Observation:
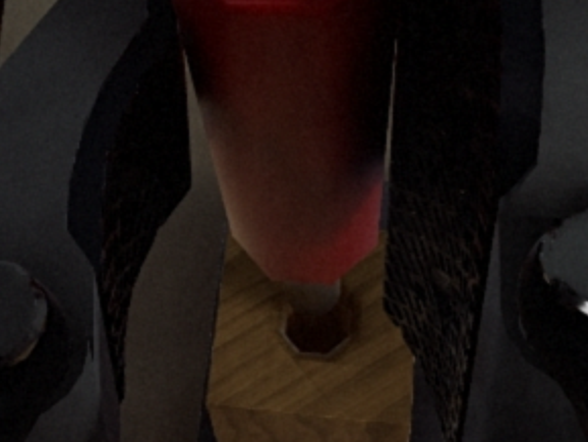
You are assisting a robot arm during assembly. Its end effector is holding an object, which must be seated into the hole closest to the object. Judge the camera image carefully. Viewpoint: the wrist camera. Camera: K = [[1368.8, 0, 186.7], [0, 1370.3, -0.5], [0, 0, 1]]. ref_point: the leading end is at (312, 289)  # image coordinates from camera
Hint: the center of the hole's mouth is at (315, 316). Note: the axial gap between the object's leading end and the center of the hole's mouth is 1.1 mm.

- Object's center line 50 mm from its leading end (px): (304, 189)
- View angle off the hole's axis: 20°
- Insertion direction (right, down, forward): [0.10, 0.54, 0.83]
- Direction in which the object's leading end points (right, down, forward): [0.10, 0.43, 0.90]
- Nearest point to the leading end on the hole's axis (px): (315, 313)
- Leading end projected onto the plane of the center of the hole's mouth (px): (312, 292)
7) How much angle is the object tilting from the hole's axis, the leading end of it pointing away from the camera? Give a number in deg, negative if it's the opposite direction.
8
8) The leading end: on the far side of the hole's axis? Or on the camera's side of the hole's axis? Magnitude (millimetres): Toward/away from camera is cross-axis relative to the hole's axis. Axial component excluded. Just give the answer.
Far side, 4 mm
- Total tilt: 8°
